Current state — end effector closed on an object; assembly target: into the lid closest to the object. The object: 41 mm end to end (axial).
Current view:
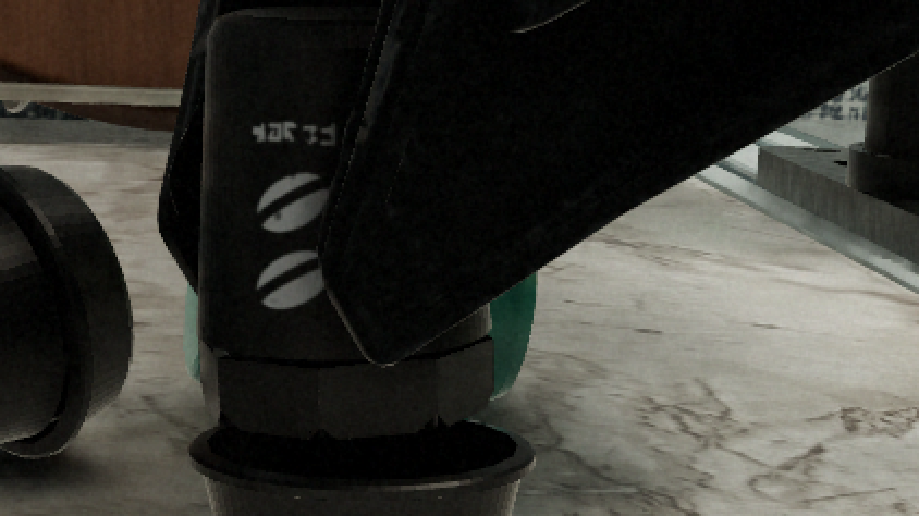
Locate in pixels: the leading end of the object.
x=347, y=403
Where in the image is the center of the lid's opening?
x=364, y=443
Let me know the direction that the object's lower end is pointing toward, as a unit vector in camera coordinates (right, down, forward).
[-0.01, 0.96, 0.27]
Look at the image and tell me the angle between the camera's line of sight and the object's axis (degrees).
76
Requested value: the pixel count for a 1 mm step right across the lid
9.5
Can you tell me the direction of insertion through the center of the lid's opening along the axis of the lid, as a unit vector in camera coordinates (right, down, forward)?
[-0.05, 0.97, 0.23]
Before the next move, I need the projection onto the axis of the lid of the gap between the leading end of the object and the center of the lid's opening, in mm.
4
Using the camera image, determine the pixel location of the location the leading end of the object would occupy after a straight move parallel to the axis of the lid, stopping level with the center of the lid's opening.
x=347, y=438
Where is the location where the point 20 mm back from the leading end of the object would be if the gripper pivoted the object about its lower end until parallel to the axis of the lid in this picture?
x=349, y=216
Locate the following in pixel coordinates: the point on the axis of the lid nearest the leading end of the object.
x=364, y=408
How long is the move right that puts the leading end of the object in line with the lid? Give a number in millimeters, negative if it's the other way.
+2
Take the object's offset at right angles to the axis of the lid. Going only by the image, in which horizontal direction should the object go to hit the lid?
Rightward
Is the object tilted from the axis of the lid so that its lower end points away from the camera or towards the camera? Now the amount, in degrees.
2° away
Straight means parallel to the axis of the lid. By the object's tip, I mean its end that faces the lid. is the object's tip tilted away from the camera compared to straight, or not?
yes
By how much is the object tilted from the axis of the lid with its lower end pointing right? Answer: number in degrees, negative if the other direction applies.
+3
